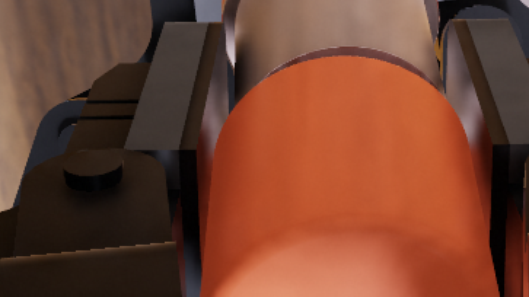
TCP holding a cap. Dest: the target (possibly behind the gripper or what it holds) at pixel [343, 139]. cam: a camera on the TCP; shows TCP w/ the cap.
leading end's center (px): (342, 169)
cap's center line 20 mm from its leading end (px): (348, 287)
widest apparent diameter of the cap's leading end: 257 px
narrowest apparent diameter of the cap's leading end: 218 px
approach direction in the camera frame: [-0.11, -0.49, 0.86]
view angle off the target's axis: 36°
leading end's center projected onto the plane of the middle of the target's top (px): (338, 133)
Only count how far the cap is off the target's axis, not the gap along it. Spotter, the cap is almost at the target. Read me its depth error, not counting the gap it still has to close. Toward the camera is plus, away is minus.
+1 mm
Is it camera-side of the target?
Yes.
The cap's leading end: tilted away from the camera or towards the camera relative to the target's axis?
away
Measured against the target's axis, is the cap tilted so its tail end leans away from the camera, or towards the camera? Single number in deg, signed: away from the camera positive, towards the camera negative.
-5
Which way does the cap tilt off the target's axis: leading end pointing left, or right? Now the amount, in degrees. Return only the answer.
right, 1°
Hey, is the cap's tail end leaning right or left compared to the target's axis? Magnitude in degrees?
left, 1°
